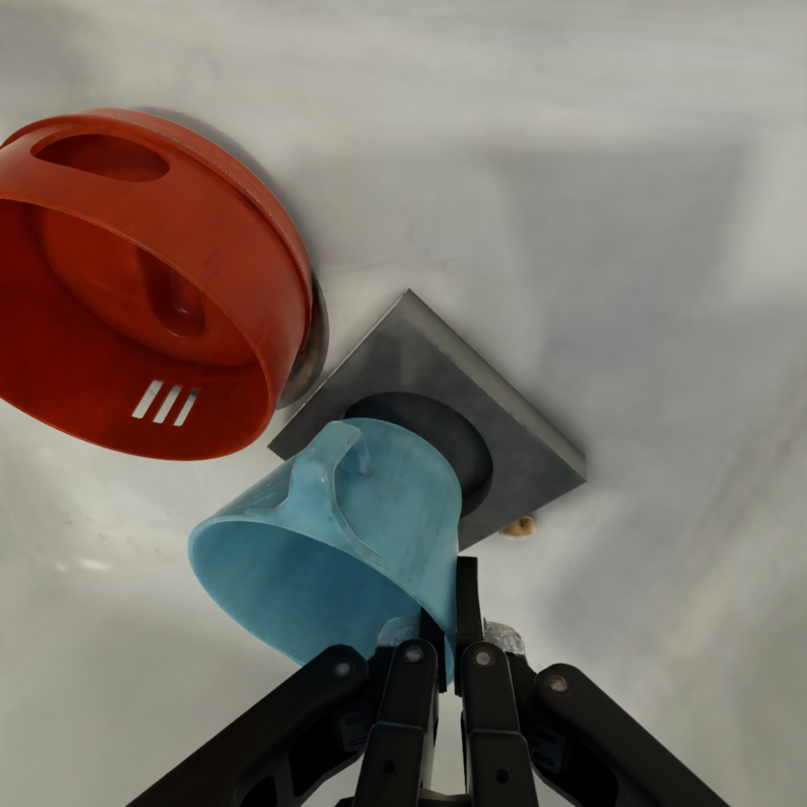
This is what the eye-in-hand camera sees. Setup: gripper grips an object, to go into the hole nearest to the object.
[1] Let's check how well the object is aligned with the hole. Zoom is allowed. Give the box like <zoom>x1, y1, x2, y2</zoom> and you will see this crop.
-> <zoom>200, 270, 560, 630</zoom>
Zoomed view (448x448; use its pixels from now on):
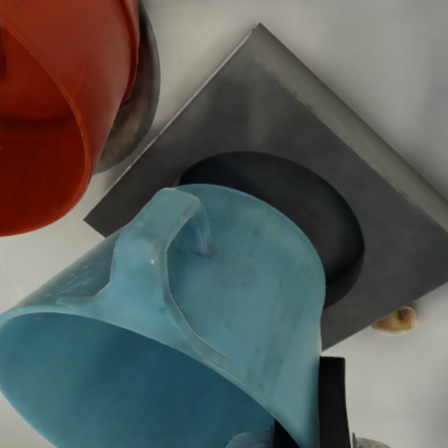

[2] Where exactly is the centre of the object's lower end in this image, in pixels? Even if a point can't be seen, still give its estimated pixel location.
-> [231, 256]

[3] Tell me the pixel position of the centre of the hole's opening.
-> [260, 241]

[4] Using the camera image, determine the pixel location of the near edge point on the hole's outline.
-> [295, 162]

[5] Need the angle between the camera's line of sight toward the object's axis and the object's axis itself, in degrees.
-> 52°

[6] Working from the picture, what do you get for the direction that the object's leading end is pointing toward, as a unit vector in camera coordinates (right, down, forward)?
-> [0.33, -0.60, 0.73]

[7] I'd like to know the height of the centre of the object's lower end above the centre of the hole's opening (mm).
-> 9.1 mm

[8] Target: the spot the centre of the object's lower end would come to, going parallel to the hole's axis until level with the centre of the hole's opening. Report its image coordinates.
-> [239, 240]

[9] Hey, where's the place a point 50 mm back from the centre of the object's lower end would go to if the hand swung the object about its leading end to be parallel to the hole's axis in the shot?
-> [179, 373]

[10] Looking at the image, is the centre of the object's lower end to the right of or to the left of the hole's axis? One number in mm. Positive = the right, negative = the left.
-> -7.1

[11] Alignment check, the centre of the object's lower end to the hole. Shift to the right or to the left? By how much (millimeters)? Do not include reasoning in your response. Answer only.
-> right, 7.1 mm

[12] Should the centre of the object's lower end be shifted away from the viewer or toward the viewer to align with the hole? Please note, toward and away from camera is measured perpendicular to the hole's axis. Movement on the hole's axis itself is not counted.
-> toward

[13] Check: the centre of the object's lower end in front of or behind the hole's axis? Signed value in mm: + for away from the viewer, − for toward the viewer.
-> 3.7

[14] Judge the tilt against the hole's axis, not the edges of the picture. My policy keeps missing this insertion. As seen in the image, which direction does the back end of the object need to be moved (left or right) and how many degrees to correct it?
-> Right, 2 degrees

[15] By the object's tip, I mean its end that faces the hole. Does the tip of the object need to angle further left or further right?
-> Further left

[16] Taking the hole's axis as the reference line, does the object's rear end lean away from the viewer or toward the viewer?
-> away

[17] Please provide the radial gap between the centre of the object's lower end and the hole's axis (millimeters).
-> 8.0 mm
